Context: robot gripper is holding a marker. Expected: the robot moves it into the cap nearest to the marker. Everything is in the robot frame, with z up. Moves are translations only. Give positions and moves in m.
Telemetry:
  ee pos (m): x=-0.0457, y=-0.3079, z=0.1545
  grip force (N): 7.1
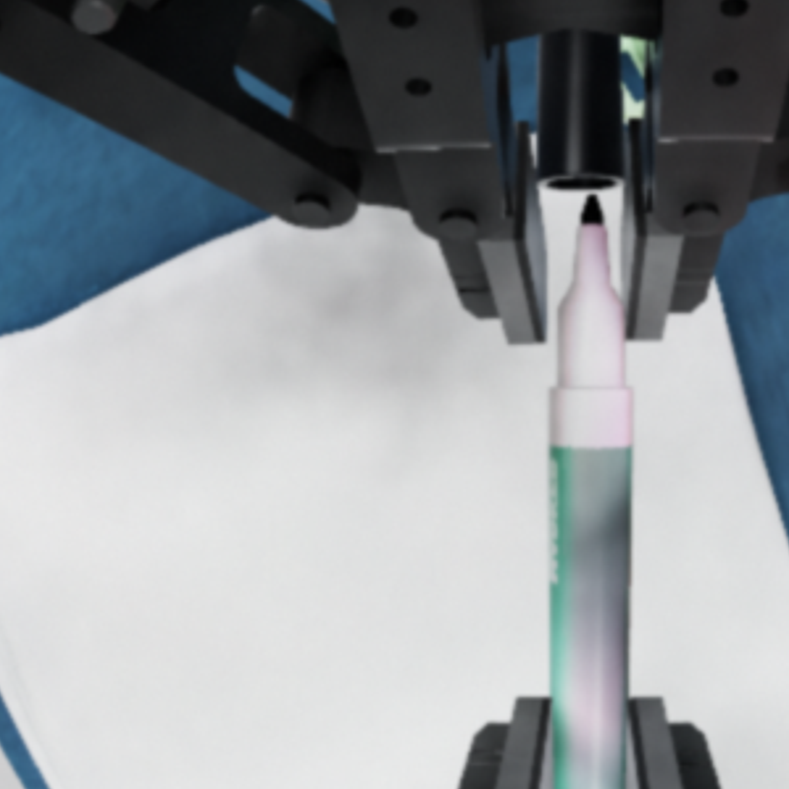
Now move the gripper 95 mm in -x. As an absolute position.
x=-0.1407, y=-0.3079, z=0.1545
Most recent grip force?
7.1 N
